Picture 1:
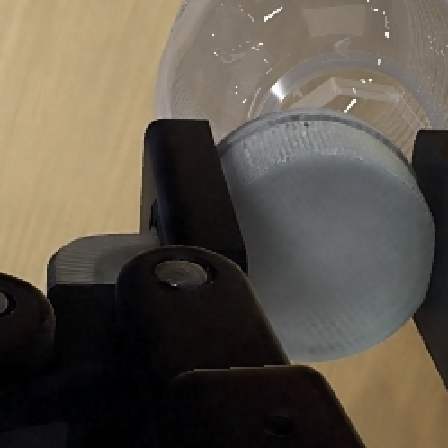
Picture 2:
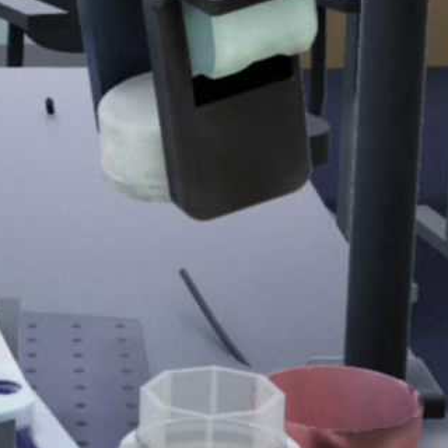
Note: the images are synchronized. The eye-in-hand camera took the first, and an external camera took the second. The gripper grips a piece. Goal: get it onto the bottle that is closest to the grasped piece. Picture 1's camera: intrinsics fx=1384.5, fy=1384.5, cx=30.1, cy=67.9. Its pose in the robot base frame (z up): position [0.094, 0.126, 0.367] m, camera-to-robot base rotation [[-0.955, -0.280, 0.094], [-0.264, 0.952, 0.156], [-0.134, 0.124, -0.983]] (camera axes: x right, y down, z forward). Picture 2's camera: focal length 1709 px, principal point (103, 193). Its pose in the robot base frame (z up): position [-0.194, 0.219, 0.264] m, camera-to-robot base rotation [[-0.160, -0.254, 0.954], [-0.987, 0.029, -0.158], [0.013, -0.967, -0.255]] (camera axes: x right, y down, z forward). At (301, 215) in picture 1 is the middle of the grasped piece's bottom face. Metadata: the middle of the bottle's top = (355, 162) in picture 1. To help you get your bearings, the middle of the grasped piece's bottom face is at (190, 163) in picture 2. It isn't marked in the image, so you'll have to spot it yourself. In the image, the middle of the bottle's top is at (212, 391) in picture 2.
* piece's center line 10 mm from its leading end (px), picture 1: (315, 252)
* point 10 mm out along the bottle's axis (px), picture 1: (362, 175)
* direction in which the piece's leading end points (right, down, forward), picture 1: [0.02, -0.34, 0.94]
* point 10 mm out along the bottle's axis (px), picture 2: (214, 333)
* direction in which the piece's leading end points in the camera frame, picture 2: [0.14, 0.89, 0.43]
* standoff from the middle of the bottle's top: 36 mm
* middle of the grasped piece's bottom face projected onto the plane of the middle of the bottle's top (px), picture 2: (184, 371)
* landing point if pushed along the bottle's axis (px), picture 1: (287, 159)
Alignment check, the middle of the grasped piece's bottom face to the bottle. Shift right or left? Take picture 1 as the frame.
right
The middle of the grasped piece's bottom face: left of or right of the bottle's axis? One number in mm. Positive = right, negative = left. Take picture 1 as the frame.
-10
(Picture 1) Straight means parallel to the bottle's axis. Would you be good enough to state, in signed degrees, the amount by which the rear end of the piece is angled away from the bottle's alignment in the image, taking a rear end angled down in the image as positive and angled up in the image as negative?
+12°
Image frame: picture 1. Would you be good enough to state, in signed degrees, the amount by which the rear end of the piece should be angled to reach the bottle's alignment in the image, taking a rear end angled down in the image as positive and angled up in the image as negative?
-12°
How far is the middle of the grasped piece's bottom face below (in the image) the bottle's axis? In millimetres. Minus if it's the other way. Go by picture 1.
0
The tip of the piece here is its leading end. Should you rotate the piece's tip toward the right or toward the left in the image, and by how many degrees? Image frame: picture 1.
Toward the right, 6°
